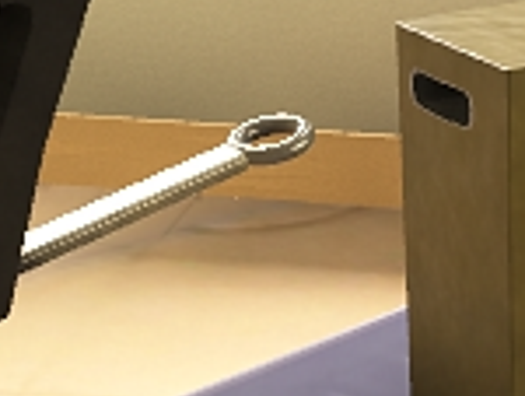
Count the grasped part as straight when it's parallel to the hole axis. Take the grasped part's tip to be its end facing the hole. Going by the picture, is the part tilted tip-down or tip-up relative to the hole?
tip-up
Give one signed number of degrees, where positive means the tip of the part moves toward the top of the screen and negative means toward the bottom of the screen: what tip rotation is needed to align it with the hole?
-12
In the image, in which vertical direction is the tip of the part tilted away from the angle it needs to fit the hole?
Up
